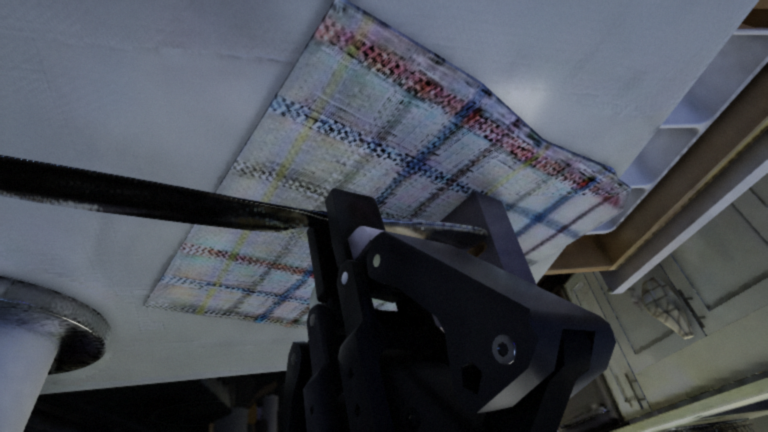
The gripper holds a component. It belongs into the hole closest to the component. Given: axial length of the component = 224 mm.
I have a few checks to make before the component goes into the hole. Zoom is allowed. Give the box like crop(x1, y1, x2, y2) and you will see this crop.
crop(390, 160, 540, 310)
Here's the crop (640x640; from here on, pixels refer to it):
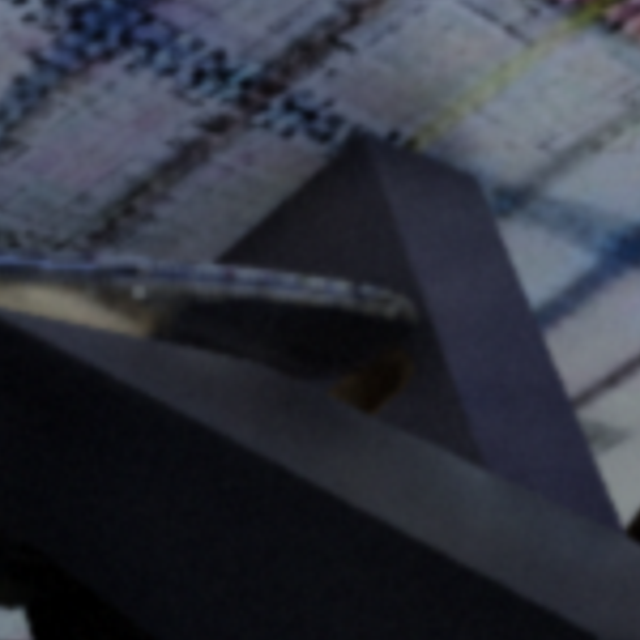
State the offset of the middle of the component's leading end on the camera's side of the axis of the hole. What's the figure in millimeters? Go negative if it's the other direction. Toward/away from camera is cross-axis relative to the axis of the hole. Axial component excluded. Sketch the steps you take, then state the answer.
Leading end at (387, 343), hole at (348, 404)
Gap along the axis ≈ 1.9 mm
Pushed straight in, it lands at (396, 346)
Its miss has a component of 27.9 px closer to the camera
Scale that way ≈ 5.2 px/mm
Offset = 27.9 / 5.2 = 5.4 mm
So: +5.4
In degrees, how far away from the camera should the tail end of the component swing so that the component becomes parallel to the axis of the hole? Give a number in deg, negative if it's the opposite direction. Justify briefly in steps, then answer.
If it were straight, the component would be seen about 45° from end-on
It's seen about 37° from end-on
Its tail end leans 45 - 37 = 8° closer to the camera, so its leading end points farther from the camera
So: +8
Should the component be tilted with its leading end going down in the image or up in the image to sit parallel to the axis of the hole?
down
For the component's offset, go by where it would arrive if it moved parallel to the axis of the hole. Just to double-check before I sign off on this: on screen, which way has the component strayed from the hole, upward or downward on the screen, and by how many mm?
Upward, 9.7 mm
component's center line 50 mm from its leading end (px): (125, 303)
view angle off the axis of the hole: 46°
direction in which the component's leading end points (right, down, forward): [0.78, 0.13, 0.62]
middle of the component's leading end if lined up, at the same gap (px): (339, 401)
